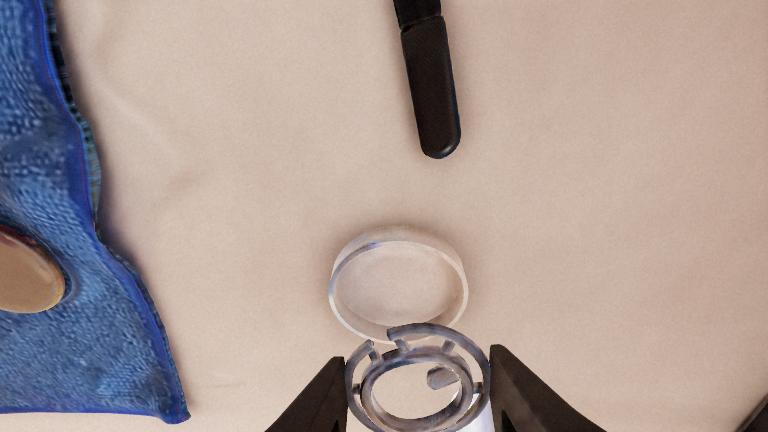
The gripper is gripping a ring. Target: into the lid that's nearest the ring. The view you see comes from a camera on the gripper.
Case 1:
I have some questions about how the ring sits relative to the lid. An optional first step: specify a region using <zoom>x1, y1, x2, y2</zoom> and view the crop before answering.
<zoom>280, 62, 650, 432</zoom>
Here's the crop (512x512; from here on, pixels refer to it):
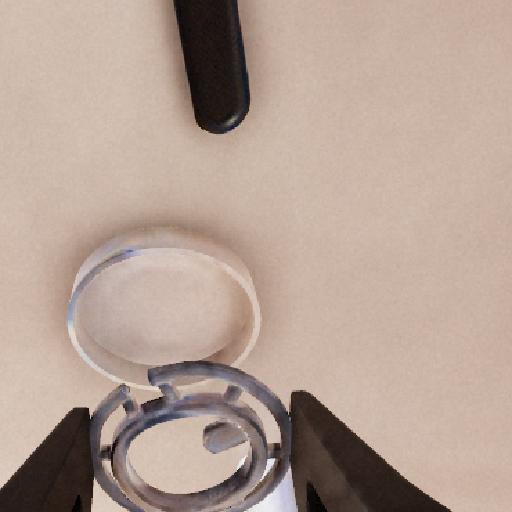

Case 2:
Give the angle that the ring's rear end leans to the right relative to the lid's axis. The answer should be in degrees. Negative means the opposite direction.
-1

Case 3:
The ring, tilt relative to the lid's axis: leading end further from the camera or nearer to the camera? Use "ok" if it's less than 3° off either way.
further

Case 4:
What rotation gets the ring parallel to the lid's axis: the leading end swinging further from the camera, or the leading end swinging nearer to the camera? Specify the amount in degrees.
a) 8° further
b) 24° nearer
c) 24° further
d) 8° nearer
d

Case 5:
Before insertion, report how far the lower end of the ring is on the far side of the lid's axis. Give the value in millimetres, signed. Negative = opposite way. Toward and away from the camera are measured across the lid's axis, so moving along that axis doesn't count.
-5

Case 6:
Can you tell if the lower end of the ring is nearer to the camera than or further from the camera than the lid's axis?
nearer
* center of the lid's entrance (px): (163, 325)
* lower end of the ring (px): (185, 442)
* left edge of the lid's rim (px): (73, 327)
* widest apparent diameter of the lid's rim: 181 px
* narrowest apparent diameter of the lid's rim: 133 px
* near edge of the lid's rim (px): (160, 252)
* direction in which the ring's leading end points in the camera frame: [0.03, -0.42, 0.91]
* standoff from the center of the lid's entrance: 37 mm
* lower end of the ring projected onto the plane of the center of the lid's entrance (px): (179, 308)
